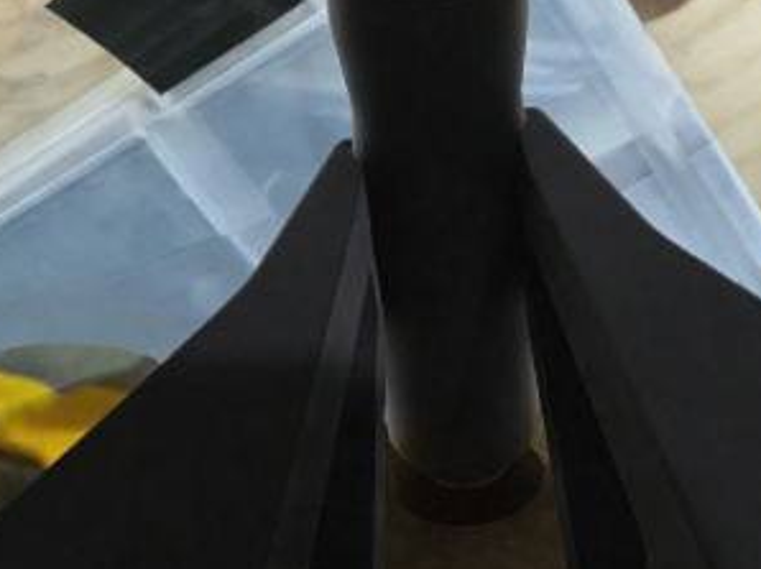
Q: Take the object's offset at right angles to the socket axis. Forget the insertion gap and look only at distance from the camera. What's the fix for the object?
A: Move it toward the camera.
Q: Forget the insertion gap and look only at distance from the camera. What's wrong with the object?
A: Too far from the camera.
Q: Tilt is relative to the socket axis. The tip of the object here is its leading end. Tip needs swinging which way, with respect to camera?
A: Toward the camera.
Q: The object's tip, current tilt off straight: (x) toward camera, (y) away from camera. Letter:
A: y
